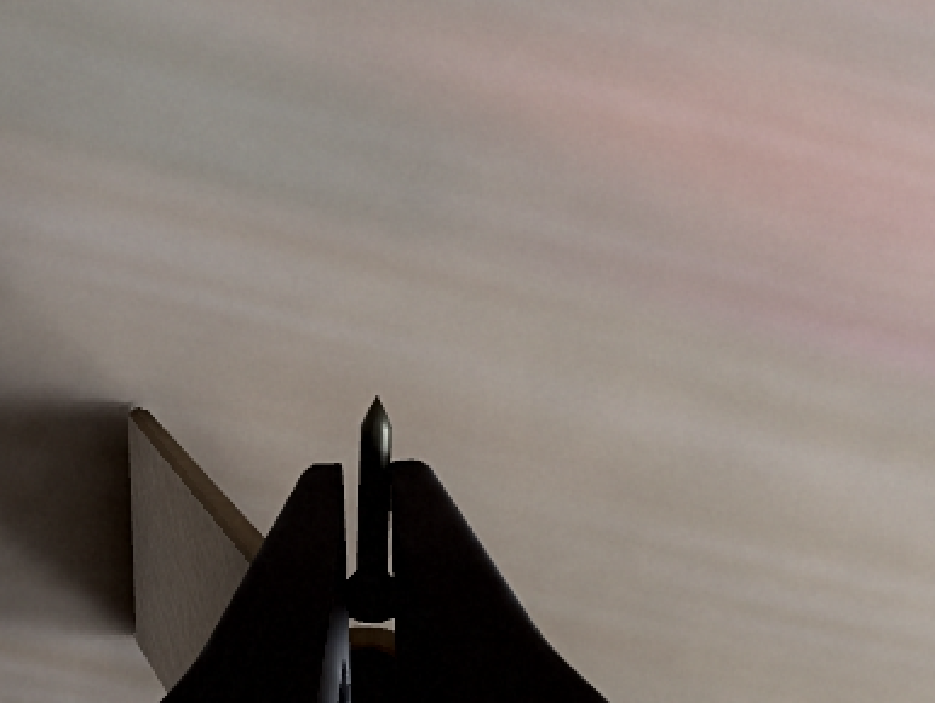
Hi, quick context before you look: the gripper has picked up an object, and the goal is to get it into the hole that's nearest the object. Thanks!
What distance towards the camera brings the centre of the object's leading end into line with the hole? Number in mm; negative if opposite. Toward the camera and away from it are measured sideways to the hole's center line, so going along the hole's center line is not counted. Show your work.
Leading end at x=370, y=602, hole at x=365, y=672
Gap along the axis ≈ 5.8 mm
Pushed straight in, it lands at x=369, y=658
Its miss has a component of 14.8 px further from the camera
Scale that way ≈ 7.68 px/mm
Offset = 14.8 / 7.68 = 1.9 mm
=> 1.9
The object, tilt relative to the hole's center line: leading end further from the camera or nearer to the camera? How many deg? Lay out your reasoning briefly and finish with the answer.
If it were straight, the object would be seen about 54° from end-on
It's seen about 55° from end-on
Its rear end leans 55 - 54 = 1° further from the camera, so its leading end points nearer to the camera
=> nearer, 1 degree
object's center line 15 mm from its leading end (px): x=375, y=448
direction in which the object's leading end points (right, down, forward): [-0.03, 0.97, 0.23]
